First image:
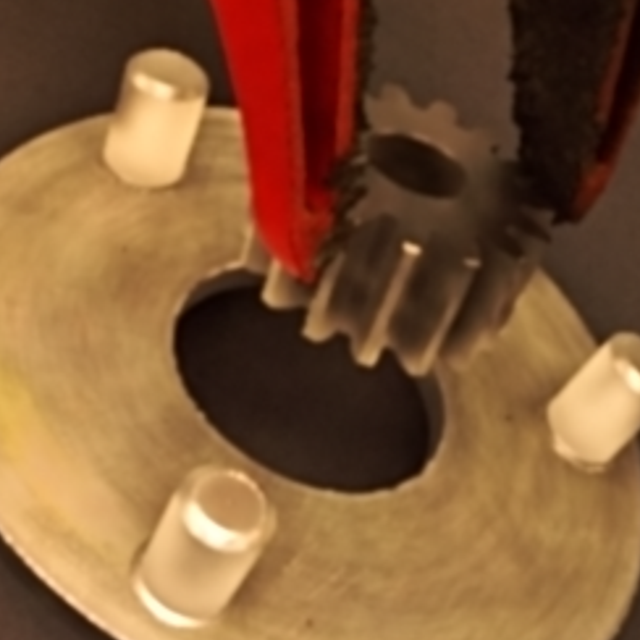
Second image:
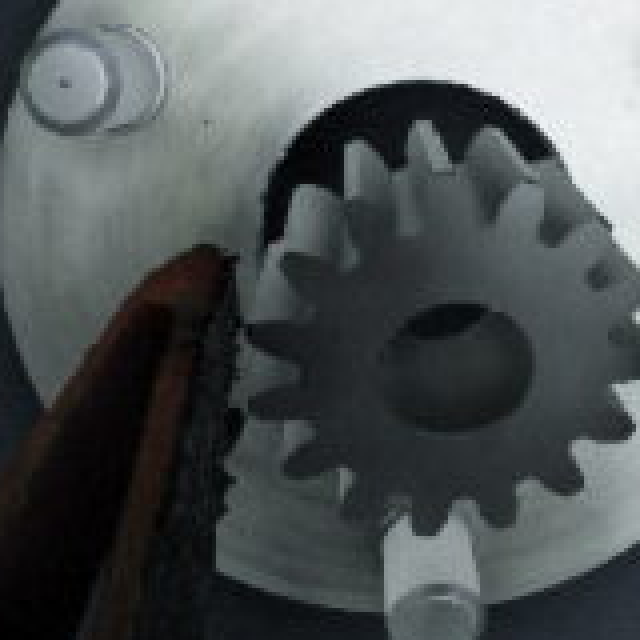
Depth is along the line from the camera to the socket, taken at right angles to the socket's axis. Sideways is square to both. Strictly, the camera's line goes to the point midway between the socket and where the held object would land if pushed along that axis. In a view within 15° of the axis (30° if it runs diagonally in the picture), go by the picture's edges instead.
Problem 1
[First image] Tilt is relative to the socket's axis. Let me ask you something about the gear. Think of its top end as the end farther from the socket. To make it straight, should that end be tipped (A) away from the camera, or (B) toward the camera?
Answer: B

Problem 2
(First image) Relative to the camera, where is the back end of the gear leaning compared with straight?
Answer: Away from the camera

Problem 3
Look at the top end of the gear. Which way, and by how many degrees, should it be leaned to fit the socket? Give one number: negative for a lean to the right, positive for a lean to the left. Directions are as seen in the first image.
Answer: -6°

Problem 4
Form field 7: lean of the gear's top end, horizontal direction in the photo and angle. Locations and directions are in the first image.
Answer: Left, 6°

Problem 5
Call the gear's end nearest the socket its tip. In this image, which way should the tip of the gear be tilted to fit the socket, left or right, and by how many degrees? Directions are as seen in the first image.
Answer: Left, 6 degrees
